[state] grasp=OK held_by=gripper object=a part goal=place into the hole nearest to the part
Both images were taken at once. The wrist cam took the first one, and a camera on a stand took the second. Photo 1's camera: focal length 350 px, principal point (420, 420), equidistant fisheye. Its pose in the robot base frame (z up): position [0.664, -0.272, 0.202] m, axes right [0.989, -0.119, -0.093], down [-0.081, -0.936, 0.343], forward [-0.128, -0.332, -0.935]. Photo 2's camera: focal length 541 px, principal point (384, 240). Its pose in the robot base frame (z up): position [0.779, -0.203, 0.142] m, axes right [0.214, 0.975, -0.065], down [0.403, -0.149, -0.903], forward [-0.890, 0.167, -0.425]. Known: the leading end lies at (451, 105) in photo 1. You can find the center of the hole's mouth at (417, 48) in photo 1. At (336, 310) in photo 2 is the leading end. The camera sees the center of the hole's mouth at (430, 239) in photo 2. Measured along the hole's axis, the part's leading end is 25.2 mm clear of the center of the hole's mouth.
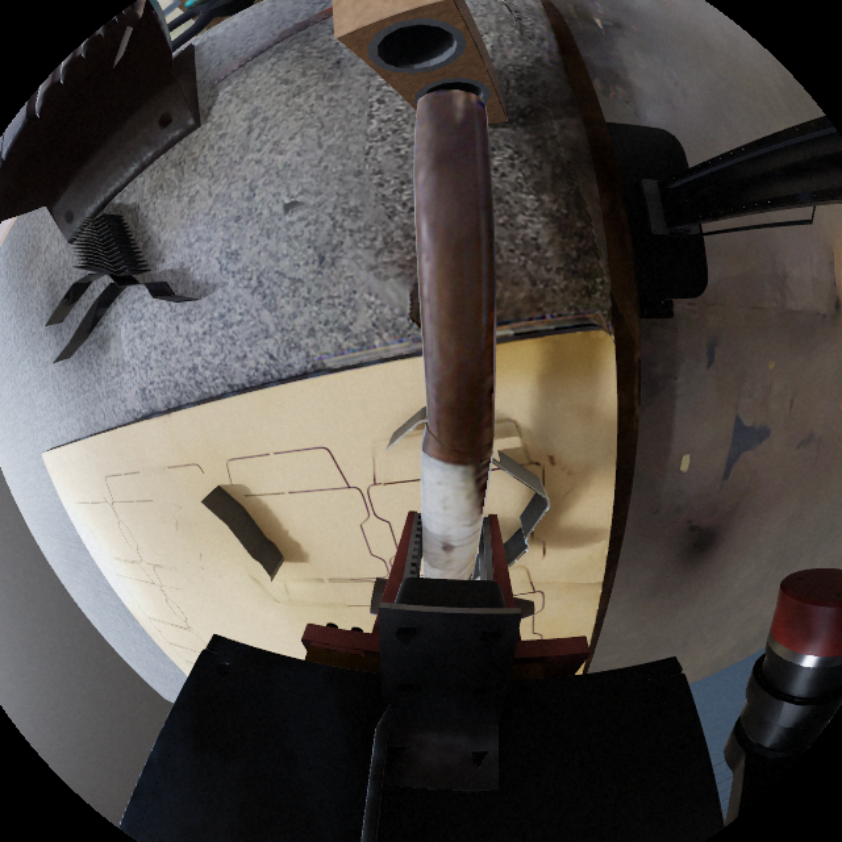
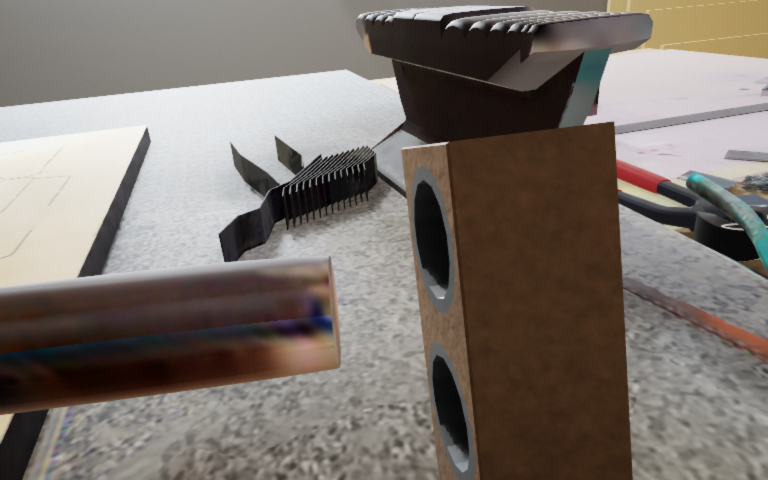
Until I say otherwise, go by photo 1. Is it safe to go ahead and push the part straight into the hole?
No. Swing the part's back end 6° to the right, pivoting on its leading end. Move the part 8.5 mm to the left and 10.1 mm toward the viewer. Then slide it straight in.
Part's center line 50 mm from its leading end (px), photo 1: (454, 222)
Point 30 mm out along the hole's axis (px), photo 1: (427, 105)
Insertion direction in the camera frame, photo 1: [-0.12, -0.94, -0.33]
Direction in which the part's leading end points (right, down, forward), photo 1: [-0.01, -0.94, -0.34]
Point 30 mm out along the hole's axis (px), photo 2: (306, 259)
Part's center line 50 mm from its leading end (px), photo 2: (111, 335)
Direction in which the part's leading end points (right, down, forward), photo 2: [0.99, -0.10, 0.07]
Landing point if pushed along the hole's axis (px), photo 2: (442, 292)
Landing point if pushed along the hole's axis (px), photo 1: (442, 59)
